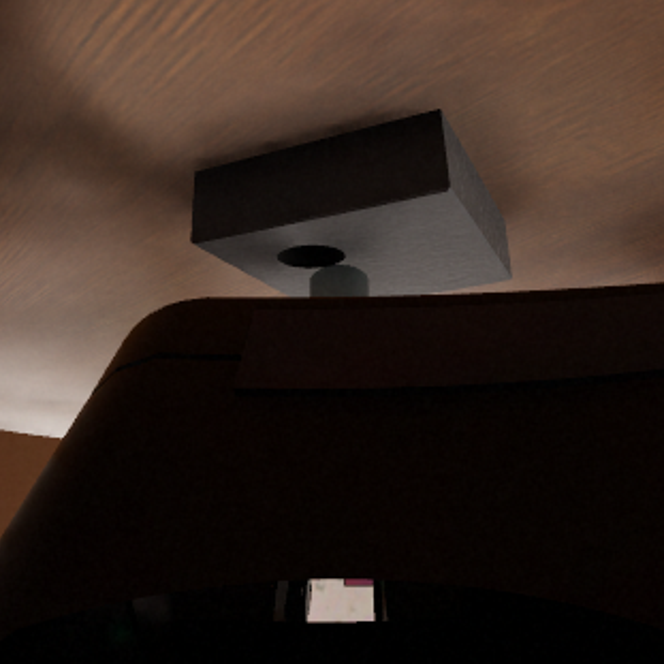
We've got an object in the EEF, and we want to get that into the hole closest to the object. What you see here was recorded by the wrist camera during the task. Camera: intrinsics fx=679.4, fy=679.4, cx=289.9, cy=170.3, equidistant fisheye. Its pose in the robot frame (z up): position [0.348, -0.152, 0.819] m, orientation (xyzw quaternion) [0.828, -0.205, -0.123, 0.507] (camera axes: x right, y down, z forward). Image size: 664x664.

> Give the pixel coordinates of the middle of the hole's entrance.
(311, 257)
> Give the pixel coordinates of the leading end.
(339, 278)
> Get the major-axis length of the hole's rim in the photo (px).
68 px
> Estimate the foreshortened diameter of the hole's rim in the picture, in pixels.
23 px
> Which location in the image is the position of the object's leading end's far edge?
(338, 292)
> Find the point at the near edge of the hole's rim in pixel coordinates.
(310, 245)
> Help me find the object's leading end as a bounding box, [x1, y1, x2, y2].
[310, 263, 368, 292]
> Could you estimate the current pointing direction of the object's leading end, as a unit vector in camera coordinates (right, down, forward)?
[0.02, -0.78, 0.63]
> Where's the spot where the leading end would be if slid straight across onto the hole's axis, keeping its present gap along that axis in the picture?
(311, 279)
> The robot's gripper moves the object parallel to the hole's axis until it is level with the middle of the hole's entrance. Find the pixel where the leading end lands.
(338, 256)
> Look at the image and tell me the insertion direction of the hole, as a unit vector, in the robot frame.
[0.00, 0.00, -1.00]
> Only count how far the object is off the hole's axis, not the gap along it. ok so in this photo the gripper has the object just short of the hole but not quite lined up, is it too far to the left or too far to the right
too far to the right
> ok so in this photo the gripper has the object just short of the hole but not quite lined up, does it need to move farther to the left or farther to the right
farther to the left
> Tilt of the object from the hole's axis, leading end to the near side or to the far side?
Far side
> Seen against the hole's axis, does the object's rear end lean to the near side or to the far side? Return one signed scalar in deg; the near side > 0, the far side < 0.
+12
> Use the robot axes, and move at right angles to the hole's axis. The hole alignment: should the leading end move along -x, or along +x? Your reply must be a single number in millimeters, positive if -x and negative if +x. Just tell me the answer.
+5.4
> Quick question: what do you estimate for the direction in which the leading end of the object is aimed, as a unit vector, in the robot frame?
[-0.07, -0.19, -0.98]
